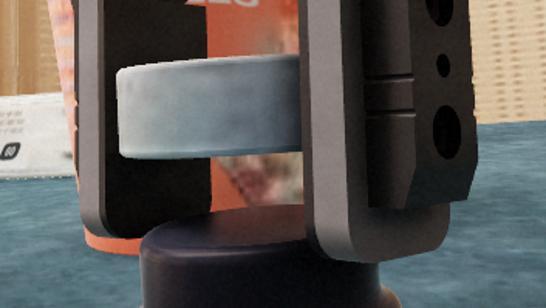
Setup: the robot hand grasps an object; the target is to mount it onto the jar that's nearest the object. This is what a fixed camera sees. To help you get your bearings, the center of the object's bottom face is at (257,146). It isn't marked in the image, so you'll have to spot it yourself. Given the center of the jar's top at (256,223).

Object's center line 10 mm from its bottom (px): (253,78)
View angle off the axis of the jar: 80°
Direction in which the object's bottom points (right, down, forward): [0.06, 0.99, -0.13]
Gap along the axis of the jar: 11.1 mm
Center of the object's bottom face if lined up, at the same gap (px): (249,146)
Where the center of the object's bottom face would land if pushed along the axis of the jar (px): (264,223)
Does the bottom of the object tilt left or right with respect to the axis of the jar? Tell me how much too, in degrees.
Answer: Left, 1°
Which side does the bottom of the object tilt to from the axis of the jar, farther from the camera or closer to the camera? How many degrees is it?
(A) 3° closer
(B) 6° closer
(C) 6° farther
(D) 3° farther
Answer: A
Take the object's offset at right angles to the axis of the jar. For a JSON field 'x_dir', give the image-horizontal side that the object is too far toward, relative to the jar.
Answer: right
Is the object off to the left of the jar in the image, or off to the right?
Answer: It's off to the right.
